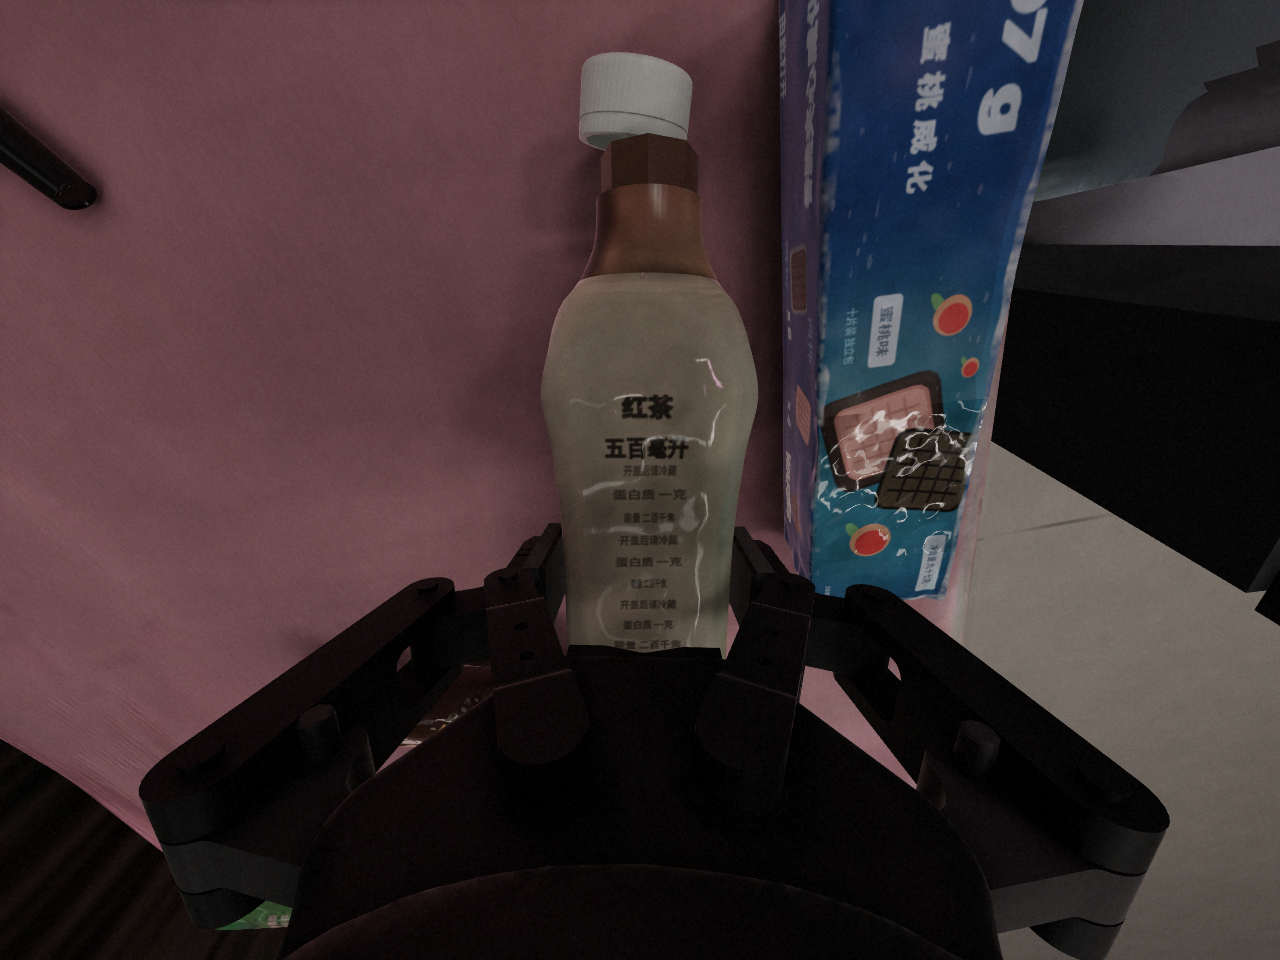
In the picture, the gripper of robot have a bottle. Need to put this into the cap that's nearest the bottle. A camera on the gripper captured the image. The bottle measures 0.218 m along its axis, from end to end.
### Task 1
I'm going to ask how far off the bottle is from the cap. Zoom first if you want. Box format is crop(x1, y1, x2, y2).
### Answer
crop(450, 10, 860, 420)
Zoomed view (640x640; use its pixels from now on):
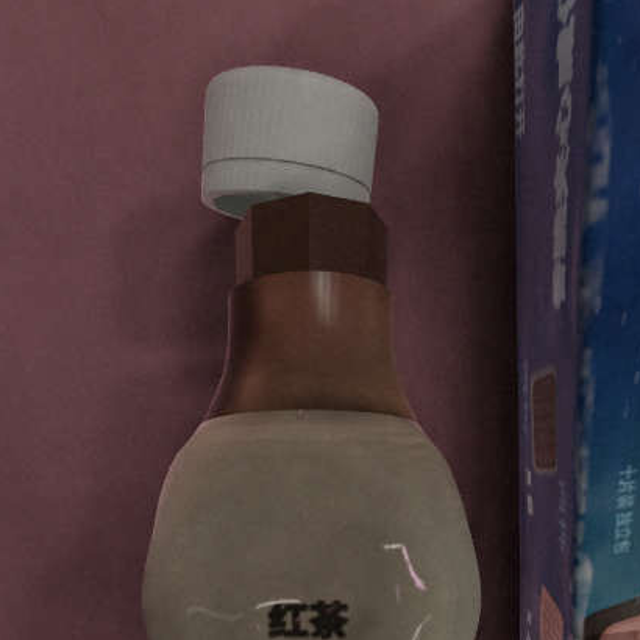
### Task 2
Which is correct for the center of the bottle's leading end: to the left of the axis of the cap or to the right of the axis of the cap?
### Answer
right
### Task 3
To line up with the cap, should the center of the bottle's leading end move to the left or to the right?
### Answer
left
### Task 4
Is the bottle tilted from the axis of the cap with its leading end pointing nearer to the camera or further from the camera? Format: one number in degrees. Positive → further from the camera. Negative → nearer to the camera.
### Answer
+12.5
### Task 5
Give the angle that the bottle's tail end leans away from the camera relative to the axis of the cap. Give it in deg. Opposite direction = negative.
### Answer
-12.5
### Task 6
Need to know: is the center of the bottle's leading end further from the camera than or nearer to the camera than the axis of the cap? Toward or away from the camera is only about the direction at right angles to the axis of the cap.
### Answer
nearer
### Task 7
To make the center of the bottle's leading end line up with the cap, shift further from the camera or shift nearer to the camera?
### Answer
further
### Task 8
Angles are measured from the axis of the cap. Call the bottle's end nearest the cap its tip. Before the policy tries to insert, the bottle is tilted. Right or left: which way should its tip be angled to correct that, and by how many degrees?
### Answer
Right, 5.5 degrees
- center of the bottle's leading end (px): x=311, y=229
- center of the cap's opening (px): x=284, y=212
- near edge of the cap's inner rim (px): x=284, y=196
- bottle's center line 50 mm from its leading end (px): x=308, y=539
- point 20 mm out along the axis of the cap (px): x=275, y=336
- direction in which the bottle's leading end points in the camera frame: [0.00, -0.96, -0.28]
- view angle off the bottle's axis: 69.1 degrees
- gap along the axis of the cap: 4.5 mm
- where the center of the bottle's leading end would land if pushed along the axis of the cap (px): x=314, y=195
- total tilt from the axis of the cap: 13.6 degrees
